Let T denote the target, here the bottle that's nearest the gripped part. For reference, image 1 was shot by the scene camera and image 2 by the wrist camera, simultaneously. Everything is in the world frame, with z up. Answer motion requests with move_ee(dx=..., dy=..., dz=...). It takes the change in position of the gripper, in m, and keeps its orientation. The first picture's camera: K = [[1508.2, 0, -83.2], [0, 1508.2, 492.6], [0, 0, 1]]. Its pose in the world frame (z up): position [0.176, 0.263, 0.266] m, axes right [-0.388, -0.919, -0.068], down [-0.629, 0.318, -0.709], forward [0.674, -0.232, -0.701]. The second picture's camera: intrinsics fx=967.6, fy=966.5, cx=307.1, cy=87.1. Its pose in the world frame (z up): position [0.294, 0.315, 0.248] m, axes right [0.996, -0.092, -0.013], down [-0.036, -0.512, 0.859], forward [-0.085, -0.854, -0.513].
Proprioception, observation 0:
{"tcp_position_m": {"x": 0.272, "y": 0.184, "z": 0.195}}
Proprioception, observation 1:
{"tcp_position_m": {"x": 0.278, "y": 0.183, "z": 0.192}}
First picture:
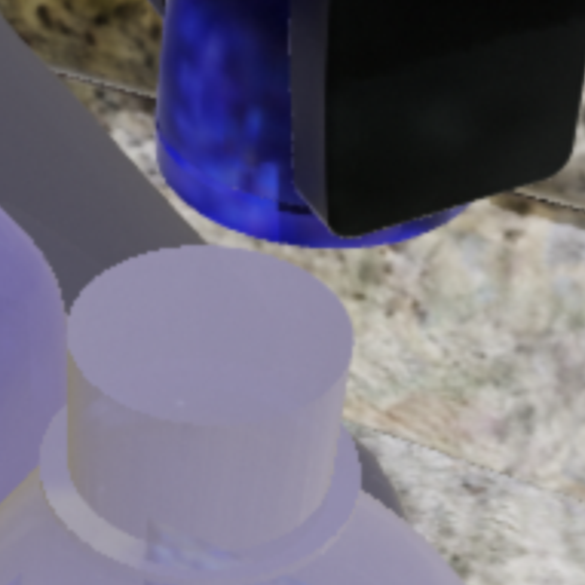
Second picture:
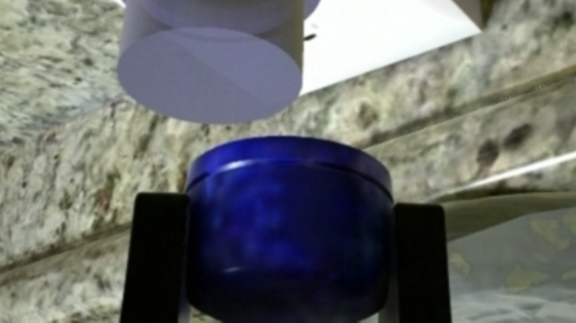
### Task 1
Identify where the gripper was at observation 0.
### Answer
{"x": 0.272, "y": 0.184, "z": 0.195}
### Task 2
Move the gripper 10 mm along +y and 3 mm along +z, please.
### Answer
move_ee(dx=0.000, dy=0.010, dz=0.003)
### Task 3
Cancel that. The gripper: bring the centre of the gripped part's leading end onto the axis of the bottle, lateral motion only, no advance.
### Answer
move_ee(dx=-0.010, dy=0.017, dz=0.000)
